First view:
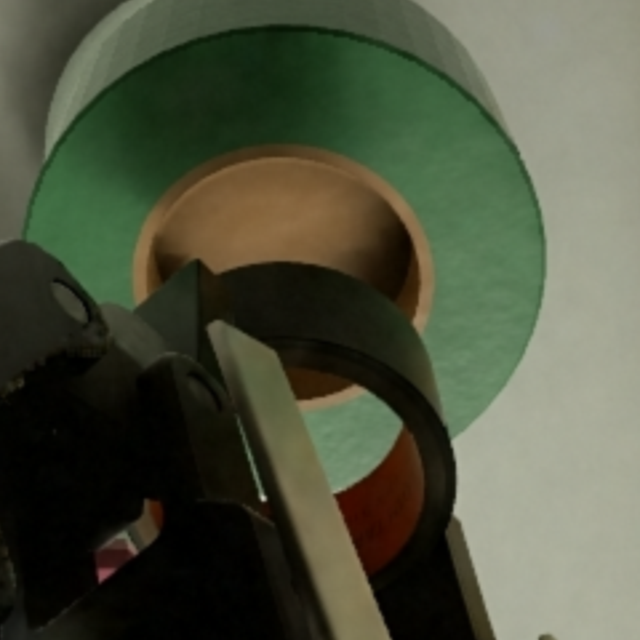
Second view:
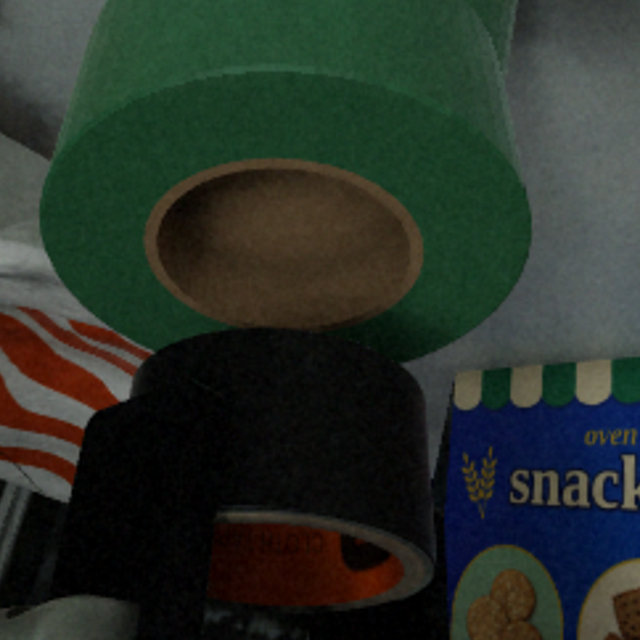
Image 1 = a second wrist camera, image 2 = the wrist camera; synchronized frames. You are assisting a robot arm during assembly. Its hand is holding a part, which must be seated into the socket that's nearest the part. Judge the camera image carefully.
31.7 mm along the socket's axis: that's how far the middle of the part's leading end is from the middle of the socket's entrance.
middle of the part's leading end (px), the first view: (283, 399)
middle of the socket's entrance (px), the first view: (283, 286)
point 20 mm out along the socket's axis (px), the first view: (284, 344)
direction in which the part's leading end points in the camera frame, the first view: [-0.01, -0.48, 0.88]
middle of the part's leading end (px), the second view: (278, 401)
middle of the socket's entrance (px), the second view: (283, 256)
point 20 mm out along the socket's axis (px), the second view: (279, 348)
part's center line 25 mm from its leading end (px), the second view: (269, 565)
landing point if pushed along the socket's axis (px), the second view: (285, 246)
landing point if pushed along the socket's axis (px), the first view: (282, 301)
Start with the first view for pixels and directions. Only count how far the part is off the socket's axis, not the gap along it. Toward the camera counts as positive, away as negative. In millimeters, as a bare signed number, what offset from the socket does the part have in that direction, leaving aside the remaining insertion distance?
-3.0
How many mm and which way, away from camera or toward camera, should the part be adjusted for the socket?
3.0 mm toward the camera.
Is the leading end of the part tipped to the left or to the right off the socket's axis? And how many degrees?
0°
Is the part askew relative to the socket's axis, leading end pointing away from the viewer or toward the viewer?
away
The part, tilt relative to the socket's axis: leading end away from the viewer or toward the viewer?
away
